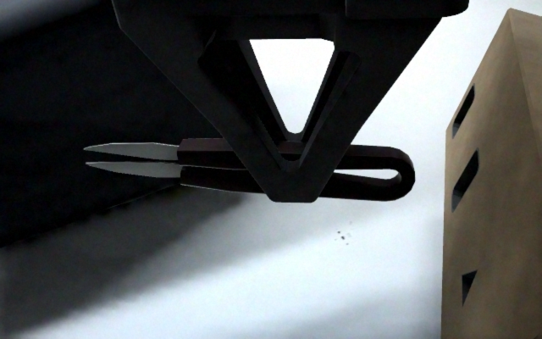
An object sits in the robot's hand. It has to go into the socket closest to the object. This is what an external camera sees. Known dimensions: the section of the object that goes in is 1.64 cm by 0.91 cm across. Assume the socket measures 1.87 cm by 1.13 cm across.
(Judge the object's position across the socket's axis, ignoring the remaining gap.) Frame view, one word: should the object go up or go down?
up
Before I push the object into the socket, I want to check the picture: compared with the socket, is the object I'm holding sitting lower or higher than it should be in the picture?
lower
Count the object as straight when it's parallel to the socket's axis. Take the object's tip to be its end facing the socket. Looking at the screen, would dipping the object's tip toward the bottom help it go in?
Yes
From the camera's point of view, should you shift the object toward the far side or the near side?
The far side
